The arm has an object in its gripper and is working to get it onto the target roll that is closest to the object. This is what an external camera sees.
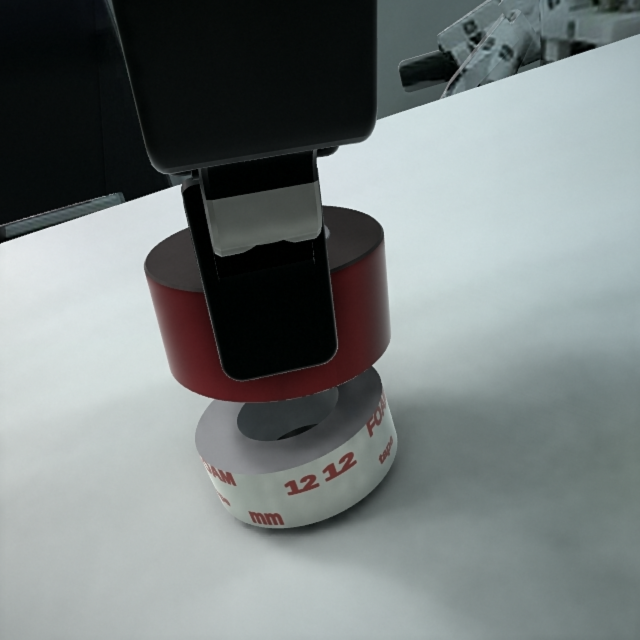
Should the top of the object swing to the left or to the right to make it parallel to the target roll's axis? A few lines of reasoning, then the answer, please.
Leading end at (280, 340)
10 mm back along its center line: (274, 302)
If it were straight, that would be at (267, 303)
The difference has a component of 7.0 px to the right
At about 4.32 px/mm, that's 7.0 / 4.32 = 1.6 mm
Its top leans asin(1.6 / 10) = 9° that way, so its leading end points to the left
=> Left

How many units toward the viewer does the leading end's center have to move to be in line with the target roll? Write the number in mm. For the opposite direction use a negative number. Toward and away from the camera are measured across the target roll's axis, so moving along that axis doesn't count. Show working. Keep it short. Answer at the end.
Leading end at (280, 340), target roll at (287, 405)
Gap along the axis ≈ 12.9 mm
Pushed straight on, it lands at (296, 383)
Its miss has a component of 17.4 px away from the viewer
Scale that way ≈ 2.17 px/mm
Offset = 17.4 / 2.17 = 8.0 mm
=> +8.0

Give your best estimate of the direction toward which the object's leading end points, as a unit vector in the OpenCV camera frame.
[0.11, 0.89, 0.44]

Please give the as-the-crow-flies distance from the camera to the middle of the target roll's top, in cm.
14.9 cm

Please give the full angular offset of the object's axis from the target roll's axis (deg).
9°
